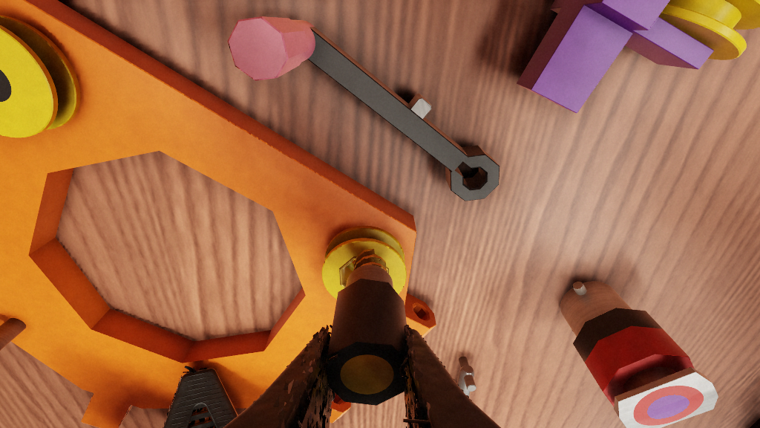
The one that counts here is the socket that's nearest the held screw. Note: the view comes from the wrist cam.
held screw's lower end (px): (370, 261)
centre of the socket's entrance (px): (364, 277)
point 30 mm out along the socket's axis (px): (361, 337)
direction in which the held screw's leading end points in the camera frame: [-0.01, -0.39, 0.92]
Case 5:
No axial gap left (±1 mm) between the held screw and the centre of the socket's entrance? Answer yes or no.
yes
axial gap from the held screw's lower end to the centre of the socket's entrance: 1 mm
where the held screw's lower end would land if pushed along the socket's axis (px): (370, 260)
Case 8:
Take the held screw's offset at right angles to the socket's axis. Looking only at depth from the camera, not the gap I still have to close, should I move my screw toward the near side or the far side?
Toward the far side.
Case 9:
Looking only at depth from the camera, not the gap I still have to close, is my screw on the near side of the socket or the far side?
It's on the near side.
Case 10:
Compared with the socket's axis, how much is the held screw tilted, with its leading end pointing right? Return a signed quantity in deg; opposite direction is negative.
0
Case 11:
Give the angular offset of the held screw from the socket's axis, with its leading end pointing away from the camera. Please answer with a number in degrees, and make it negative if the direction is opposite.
6
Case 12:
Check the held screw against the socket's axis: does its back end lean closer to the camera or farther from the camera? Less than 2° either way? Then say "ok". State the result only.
closer
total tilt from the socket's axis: 6°
